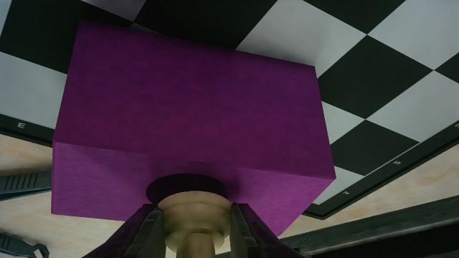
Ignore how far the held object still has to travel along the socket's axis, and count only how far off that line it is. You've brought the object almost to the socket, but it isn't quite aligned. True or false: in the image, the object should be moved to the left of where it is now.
True
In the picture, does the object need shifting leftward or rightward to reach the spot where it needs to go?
It needs shifting leftward.
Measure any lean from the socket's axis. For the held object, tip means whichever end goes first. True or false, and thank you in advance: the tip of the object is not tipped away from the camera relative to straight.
False
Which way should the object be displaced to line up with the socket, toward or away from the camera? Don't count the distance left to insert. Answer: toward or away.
toward
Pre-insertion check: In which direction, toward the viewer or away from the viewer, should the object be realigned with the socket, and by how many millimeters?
Toward the viewer, 2 mm
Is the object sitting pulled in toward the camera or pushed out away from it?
Pushed out away from the camera, 2 mm.
